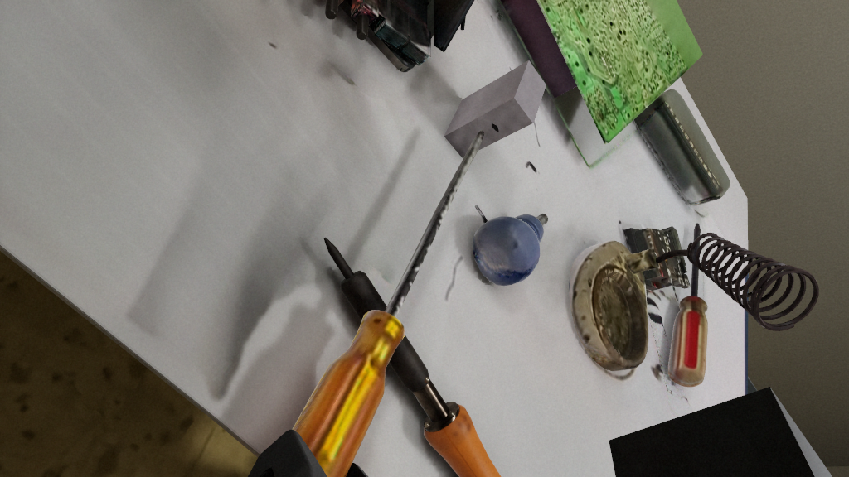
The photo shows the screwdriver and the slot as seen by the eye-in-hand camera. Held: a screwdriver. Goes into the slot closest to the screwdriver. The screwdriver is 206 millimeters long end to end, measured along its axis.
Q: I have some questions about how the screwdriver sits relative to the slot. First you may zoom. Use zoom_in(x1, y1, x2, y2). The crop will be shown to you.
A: zoom_in(450, 70, 550, 170)
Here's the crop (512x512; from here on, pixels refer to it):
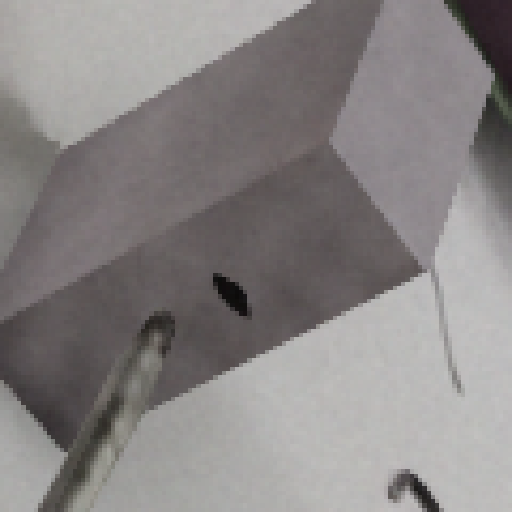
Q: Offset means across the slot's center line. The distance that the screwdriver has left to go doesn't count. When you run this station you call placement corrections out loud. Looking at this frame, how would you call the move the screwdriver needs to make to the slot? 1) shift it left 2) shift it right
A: 2
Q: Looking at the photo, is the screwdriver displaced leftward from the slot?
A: Yes
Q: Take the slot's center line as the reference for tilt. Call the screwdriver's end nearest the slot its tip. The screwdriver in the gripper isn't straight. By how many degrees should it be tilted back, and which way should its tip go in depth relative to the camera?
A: 2°, tip away from the camera
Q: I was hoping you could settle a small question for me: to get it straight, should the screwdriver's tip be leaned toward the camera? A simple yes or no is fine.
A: No
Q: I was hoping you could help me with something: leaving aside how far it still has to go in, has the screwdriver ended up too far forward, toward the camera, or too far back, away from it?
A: forward
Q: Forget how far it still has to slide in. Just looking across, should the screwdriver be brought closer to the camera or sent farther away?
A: farther away
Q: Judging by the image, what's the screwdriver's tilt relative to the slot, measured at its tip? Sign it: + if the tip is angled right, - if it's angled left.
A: 3°
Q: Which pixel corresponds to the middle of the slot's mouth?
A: (233,294)
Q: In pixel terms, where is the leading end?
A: (167,315)
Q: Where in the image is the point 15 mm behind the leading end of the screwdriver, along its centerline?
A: (121,403)
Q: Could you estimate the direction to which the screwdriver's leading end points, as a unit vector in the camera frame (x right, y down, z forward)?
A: [0.37, -0.70, 0.61]
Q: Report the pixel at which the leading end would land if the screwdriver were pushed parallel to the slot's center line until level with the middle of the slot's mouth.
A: (192,255)
